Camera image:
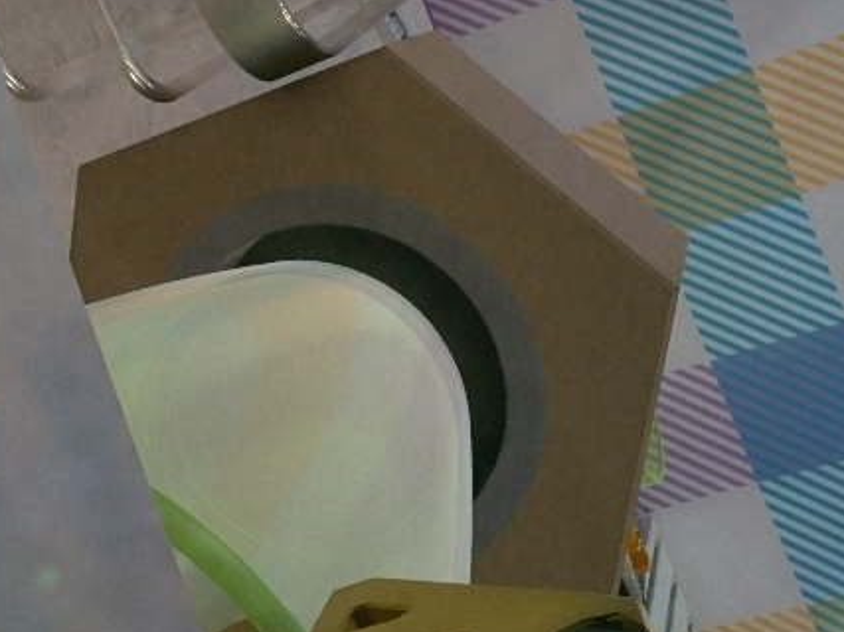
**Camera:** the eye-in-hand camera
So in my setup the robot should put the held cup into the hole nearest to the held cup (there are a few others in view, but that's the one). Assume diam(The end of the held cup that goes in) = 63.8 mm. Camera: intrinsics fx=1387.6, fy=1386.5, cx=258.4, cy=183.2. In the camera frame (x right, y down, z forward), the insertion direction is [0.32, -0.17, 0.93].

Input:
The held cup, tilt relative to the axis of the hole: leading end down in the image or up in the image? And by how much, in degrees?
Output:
down, 3 degrees
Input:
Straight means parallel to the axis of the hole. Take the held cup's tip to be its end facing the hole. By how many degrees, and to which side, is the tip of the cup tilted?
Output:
3° to the left
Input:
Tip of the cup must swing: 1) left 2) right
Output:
2
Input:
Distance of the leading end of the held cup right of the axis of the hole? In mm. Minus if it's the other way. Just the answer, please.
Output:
0.0
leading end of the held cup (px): [308, 418]
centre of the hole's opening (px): [333, 392]
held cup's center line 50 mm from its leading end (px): [228, 515]
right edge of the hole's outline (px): [506, 411]
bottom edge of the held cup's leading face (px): [305, 572]
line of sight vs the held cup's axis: 22 degrees
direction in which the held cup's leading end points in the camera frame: [0.27, -0.12, 0.96]
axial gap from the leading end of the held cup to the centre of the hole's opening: 16.5 mm
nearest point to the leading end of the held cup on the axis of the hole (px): [308, 421]
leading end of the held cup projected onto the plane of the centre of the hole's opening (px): [333, 390]
